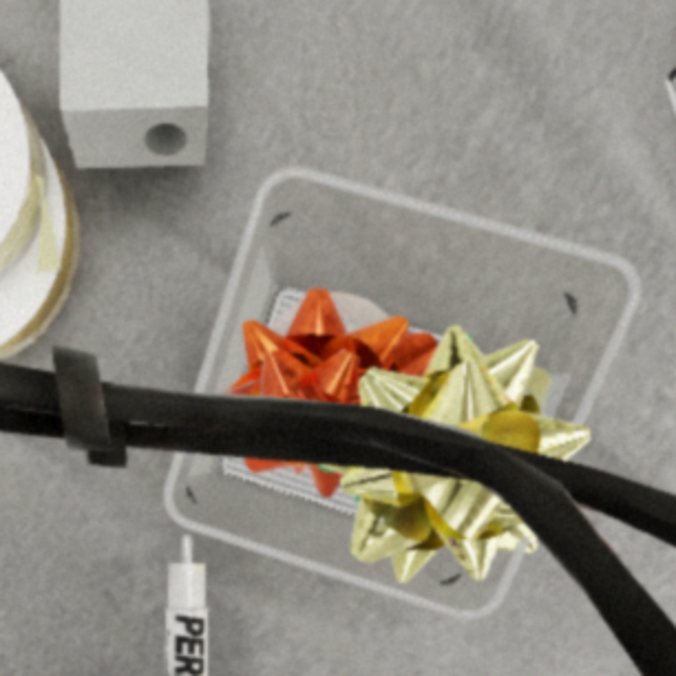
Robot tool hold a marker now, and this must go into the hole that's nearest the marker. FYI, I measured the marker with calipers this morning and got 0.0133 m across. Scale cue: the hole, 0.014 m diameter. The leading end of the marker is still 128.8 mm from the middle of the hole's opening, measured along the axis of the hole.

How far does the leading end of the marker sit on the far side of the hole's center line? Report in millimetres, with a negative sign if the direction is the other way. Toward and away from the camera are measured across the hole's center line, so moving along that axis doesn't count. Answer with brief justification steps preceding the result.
Leading end at x=187, y=534, hole at x=165, y=140
Gap along the axis ≈ 128.8 mm
Pushed straight in, it lands at x=182, y=133
Its miss has a component of 6.2 px closer to the camera
Scale that way ≈ 2.33 px/mm
Offset = 6.2 / 2.33 = 2.7 mm
Final answer: -2.7
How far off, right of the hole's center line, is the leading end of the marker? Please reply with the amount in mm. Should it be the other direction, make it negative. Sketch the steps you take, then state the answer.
Leading end at x=187, y=534, hole at x=165, y=140
Gap along the axis ≈ 128.8 mm
Pushed straight in, it lands at x=182, y=133
Its miss has a component of 17.2 px right
Scale that way ≈ 3.1 px/mm
Offset = 17.2 / 3.1 = 5.5 mm
Final answer: 5.5
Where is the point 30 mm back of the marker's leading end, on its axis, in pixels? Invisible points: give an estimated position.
x=186, y=634
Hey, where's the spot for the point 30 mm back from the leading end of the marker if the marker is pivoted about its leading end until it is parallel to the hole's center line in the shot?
x=188, y=634
